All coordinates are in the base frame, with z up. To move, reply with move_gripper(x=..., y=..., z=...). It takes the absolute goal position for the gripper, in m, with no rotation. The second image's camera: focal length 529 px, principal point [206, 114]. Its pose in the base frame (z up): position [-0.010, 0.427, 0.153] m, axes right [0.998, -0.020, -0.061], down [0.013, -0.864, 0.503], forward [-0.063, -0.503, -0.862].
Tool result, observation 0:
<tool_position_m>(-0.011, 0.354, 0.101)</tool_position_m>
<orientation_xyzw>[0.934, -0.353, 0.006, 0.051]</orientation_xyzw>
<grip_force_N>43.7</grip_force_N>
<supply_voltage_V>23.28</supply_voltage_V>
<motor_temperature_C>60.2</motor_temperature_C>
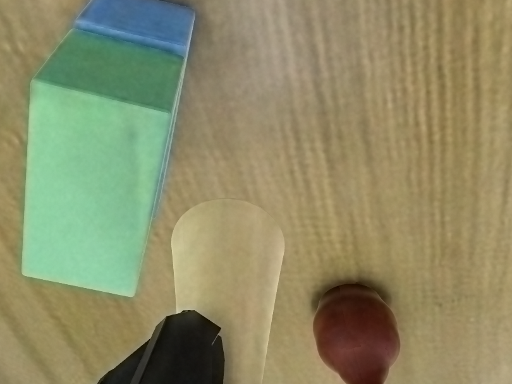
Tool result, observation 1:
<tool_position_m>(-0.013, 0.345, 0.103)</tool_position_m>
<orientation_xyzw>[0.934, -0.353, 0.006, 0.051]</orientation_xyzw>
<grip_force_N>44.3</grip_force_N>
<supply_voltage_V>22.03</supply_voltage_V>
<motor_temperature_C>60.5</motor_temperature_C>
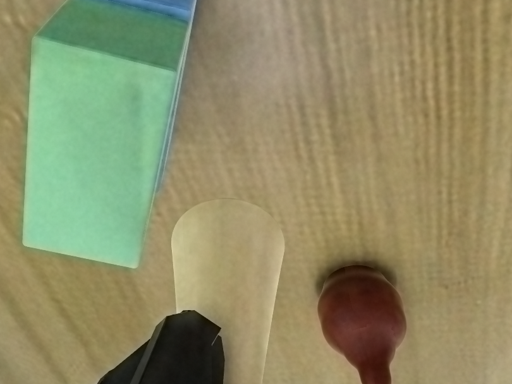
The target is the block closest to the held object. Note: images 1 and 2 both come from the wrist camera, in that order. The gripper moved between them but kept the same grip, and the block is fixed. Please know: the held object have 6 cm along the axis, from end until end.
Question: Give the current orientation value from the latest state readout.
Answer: [0.934, -0.353, 0.006, 0.051]
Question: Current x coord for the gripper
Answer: -0.013
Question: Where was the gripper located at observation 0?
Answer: (-0.011, 0.354, 0.101)
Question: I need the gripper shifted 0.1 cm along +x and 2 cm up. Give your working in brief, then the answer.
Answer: Now at (-0.013, 0.345, 0.103)
Move by (0.001, 0.000, 0.020)
x: -0.013 + 0.001 = -0.012
y: 0.345 + 0.000 = 0.345
z: 0.103 + 0.020 = 0.123
Final answer: move_gripper(x=-0.012, y=0.345, z=0.123)
